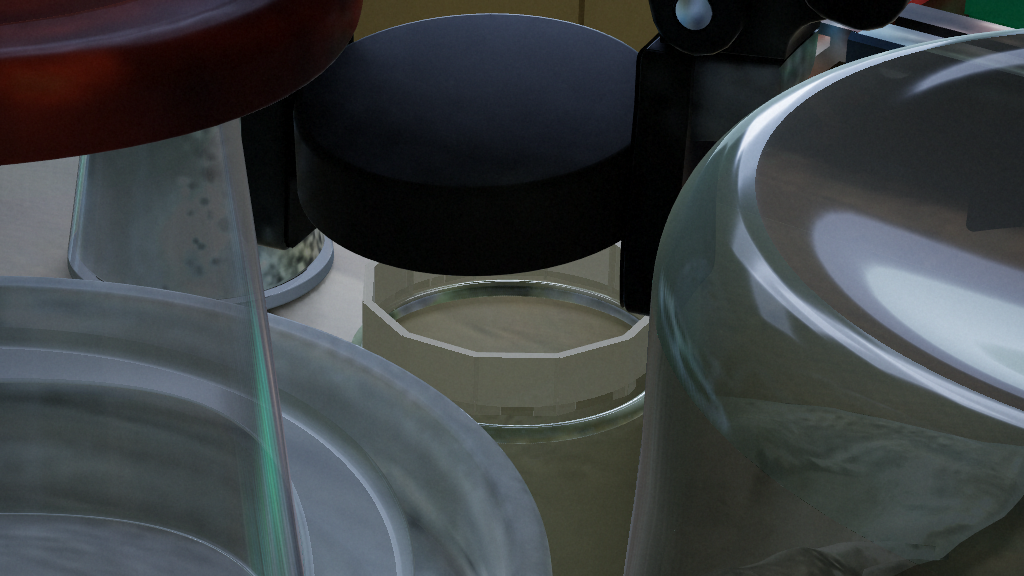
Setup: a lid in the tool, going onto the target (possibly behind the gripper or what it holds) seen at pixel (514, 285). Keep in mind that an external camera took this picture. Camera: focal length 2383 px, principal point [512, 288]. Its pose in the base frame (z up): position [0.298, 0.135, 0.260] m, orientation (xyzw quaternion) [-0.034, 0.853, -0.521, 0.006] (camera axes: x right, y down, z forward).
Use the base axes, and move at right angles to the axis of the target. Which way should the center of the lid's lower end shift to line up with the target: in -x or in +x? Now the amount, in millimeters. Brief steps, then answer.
Move right ≈ 4.8 mm, along [-1.00, -0.06, 0.00]
Move away from the camera ≈ 10.4 mm, along [0.06, -1.00, 0.00]
x: 4.8 × -1.0 + 10.4 × 0.06 = -4.2 mm
Answer: -x, 4.2 mm

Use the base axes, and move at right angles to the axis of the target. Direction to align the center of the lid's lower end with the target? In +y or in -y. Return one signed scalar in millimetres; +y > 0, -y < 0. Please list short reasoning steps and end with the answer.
Move right ≈ 4.8 mm, along [-1.00, -0.06, 0.00]
Move away from the camera ≈ 10.4 mm, along [0.06, -1.00, 0.00]
y: 4.8 × -0.06 + 10.4 × -1.0 = -10.7 mm
Answer: -10.7

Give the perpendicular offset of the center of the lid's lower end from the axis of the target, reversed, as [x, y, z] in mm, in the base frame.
[-4.2, -10.7, 0.0]

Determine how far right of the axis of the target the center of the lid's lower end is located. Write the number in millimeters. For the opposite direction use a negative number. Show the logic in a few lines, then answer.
Lower end at [482, 179], target at [514, 285]
Gap along the axis ≈ 21.5 mm
Pushed straight on, it lands at [479, 317]
Its miss has a component of 33.6 px left
Scale that way ≈ 6.98 px/mm
Offset = 33.6 / 6.98 = 4.8 mm
Answer: -4.8

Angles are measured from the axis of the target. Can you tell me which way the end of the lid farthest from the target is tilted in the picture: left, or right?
Left

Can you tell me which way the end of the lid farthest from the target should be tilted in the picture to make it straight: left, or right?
Right

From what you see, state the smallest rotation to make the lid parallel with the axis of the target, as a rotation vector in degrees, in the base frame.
[7, -2, 0]

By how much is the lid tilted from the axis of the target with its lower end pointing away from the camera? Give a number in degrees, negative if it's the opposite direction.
7

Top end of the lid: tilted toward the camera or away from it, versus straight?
Toward

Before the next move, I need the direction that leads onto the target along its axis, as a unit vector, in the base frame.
[0.00, 0.00, -1.00]

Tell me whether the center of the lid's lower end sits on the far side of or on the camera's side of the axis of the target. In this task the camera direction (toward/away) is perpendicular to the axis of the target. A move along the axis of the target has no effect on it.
camera's side

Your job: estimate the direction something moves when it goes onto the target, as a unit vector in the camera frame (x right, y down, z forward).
[-0.03, 0.89, 0.46]

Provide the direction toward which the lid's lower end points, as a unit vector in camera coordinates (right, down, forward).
[0.02, 0.83, 0.56]

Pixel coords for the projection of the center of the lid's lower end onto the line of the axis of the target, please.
[518, 149]

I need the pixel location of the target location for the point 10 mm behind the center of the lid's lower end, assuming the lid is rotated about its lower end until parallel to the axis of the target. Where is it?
[484, 112]
